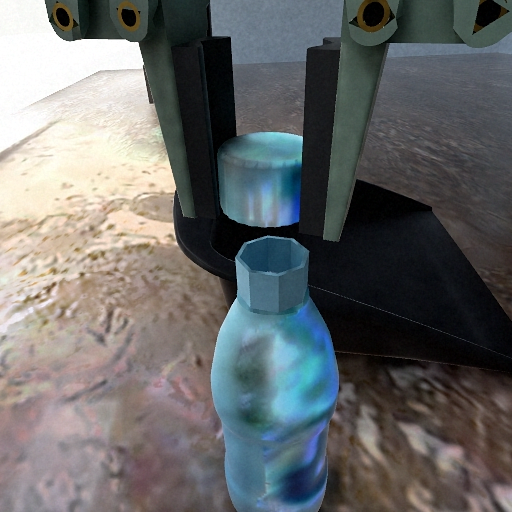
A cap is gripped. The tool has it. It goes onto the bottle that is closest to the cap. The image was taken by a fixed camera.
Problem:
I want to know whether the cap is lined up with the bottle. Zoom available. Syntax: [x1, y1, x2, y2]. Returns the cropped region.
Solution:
[140, 70, 380, 310]
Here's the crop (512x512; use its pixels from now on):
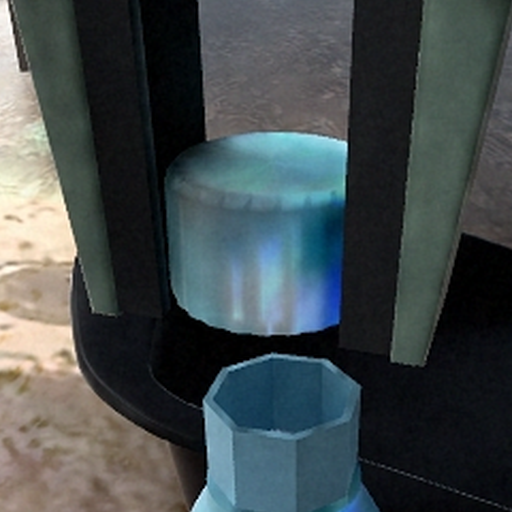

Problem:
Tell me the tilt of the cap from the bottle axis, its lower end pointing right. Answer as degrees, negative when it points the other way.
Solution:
-0.9

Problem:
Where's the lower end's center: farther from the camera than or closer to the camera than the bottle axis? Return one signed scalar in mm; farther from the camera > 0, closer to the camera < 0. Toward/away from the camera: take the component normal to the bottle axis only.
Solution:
2.4

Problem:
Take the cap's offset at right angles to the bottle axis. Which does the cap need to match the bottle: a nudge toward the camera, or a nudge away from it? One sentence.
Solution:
It needs a nudge toward the camera.

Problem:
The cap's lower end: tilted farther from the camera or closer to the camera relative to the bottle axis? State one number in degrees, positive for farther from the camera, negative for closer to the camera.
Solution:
1.1

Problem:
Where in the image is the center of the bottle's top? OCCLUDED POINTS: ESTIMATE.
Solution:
(282, 393)

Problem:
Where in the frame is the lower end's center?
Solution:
(272, 285)

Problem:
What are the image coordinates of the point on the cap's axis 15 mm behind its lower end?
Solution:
(272, 193)

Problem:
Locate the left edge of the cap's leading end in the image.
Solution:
(172, 286)

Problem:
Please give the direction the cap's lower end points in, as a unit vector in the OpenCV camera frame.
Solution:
[0.02, 0.82, 0.57]

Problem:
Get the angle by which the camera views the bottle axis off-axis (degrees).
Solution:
56.6°

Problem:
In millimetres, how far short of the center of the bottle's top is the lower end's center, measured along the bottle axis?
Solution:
18.7 mm

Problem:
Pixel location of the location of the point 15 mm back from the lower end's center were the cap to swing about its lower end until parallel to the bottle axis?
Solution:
(271, 192)

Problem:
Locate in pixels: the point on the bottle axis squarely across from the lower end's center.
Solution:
(282, 292)
